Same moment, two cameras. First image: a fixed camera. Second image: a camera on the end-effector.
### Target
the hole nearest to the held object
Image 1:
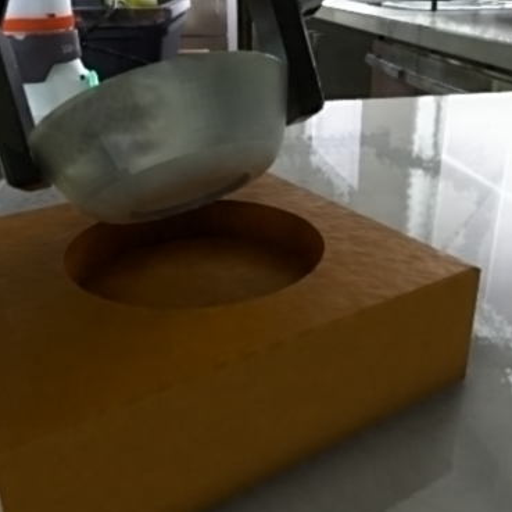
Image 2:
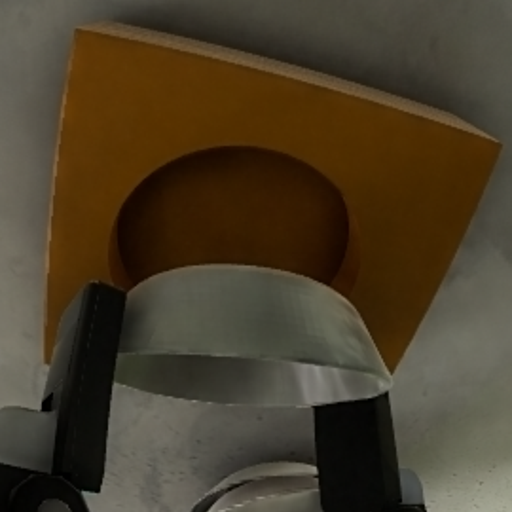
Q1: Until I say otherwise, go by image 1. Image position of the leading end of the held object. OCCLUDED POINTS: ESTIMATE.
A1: x=190, y=197
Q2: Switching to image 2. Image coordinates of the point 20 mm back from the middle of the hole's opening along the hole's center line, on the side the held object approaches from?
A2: x=240, y=313
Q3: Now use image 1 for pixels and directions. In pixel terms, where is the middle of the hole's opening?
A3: x=196, y=243
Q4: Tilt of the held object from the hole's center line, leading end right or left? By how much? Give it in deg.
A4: Right, 15.9°
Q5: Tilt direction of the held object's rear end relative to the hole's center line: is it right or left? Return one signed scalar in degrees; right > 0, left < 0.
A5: -15.9
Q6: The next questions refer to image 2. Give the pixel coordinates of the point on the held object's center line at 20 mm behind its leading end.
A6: x=236, y=378
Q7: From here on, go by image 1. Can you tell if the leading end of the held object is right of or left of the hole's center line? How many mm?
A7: Left, 0.9 mm
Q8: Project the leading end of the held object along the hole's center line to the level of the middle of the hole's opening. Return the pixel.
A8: x=193, y=244
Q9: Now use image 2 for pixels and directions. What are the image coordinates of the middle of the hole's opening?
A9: x=236, y=267
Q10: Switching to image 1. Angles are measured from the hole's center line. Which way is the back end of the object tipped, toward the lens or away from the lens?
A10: Away from the lens
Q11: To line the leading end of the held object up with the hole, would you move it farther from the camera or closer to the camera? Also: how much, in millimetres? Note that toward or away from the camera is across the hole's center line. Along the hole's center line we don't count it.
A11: Farther, 0.4 mm
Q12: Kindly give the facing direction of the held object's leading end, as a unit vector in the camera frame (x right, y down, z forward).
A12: [0.34, 0.93, -0.10]
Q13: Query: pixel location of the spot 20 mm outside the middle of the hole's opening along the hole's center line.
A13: x=192, y=171
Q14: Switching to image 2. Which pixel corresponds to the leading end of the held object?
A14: x=242, y=297
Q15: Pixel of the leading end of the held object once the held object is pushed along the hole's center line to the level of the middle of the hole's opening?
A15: x=239, y=268
